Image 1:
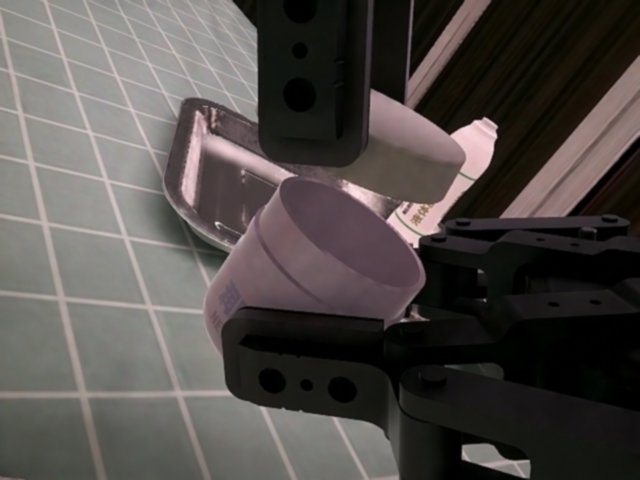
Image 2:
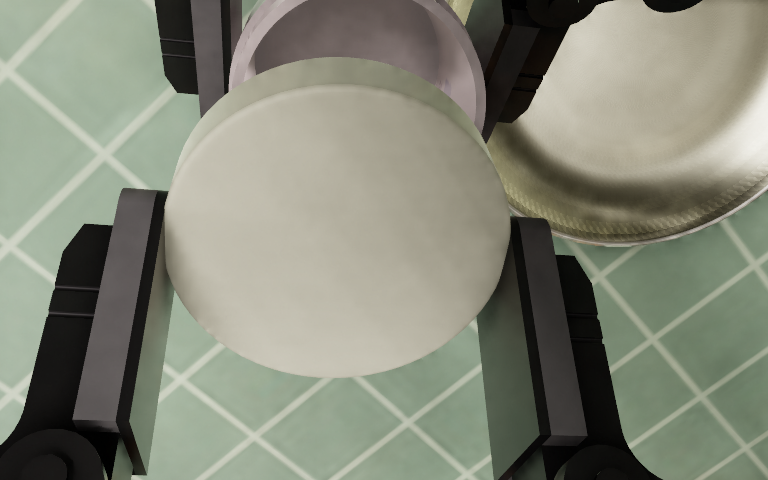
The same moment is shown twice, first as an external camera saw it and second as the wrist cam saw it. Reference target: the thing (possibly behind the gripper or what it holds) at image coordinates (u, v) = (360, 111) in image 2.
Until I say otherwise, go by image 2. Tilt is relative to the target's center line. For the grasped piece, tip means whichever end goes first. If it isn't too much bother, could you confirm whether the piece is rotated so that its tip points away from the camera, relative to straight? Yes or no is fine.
No

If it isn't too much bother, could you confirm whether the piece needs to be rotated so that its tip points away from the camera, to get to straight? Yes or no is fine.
Yes

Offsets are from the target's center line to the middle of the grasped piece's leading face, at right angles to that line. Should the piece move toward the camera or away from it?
toward

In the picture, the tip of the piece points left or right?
right

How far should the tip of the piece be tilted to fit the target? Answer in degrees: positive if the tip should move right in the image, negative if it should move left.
-2°

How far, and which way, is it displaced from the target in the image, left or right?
7 mm left

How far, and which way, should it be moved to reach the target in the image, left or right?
7 mm right

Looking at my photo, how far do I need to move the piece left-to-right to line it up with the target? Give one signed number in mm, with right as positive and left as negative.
+7 mm
